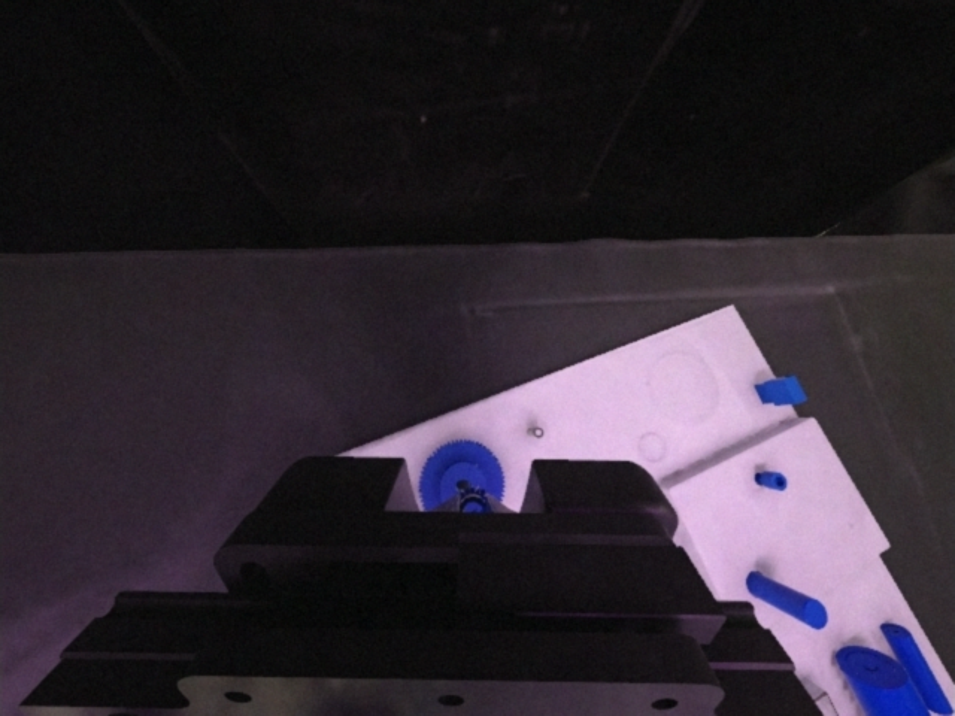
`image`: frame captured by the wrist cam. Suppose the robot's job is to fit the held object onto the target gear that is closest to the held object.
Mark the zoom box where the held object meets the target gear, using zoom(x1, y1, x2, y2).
zoom(380, 400, 530, 550)
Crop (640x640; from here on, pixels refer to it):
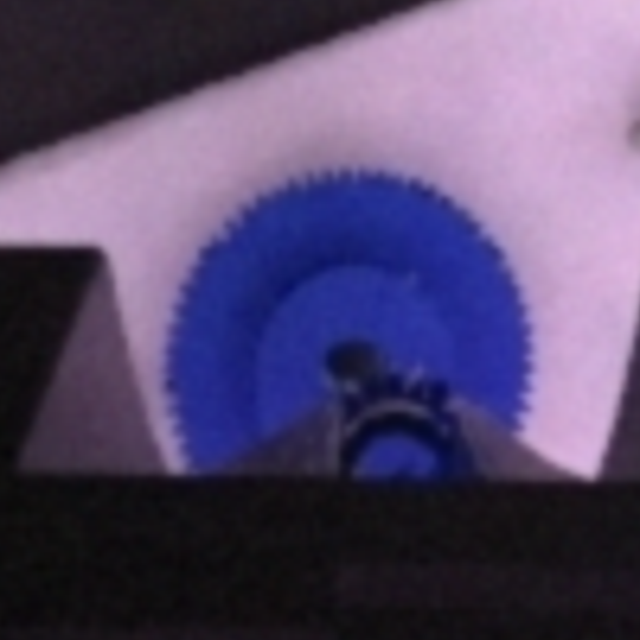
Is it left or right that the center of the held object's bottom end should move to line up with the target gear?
left
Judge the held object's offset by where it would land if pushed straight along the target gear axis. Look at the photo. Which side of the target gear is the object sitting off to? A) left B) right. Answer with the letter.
B
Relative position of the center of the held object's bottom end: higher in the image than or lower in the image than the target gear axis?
lower
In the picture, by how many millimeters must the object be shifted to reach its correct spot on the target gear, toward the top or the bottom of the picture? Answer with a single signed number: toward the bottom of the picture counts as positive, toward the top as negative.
-3.8 mm
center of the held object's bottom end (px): (395, 453)
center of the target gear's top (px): (355, 371)
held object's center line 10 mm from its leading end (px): (396, 467)
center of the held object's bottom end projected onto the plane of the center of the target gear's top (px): (375, 397)
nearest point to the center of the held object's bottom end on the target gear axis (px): (371, 422)
